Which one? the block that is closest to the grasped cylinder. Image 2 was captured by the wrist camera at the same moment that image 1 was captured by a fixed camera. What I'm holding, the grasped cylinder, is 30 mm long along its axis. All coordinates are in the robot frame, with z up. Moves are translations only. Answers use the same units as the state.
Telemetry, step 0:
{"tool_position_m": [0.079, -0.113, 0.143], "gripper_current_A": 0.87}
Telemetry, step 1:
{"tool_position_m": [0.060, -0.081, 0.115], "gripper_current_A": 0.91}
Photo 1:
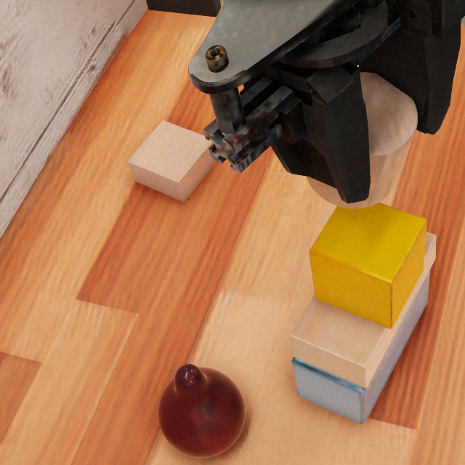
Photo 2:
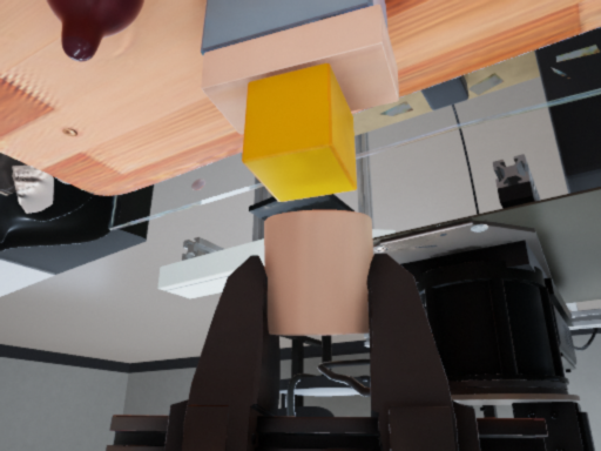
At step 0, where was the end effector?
[0.079, -0.113, 0.143]

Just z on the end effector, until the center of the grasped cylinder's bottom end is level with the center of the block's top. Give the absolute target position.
[0.060, -0.081, 0.095]
